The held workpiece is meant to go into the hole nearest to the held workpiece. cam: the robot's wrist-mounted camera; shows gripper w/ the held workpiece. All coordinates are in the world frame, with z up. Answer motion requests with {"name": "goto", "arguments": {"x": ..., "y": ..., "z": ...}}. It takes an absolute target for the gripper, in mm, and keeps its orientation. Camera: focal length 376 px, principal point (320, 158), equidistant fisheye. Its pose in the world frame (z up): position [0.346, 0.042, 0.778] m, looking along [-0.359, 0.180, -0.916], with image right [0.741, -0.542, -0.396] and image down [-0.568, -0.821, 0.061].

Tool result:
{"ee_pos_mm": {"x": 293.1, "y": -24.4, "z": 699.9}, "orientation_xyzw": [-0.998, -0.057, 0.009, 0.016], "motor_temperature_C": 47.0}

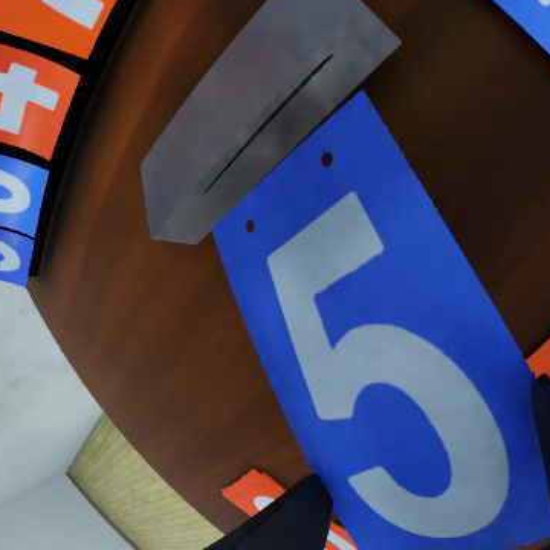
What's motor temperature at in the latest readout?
47.0 C
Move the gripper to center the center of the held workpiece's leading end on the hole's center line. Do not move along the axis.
{"name": "goto", "arguments": {"x": 291.4, "y": -25.7, "z": 697.2}}
